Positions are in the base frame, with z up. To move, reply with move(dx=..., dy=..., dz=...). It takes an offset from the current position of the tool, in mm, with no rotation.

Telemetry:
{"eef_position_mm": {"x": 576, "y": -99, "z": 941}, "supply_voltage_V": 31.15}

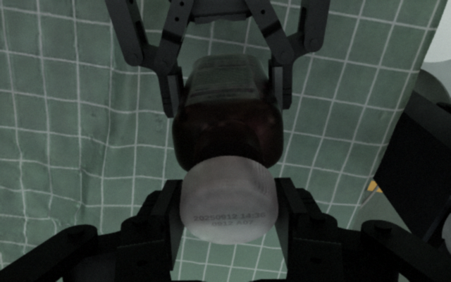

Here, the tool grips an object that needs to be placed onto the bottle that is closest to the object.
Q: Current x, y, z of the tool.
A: {"x": 576, "y": -99, "z": 941}

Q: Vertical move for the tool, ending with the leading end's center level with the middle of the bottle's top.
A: move(dx=0, dy=0, dz=-9)

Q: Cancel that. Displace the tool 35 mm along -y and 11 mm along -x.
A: move(dx=-11, dy=-35, dz=0)

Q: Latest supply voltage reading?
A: 31.15 V
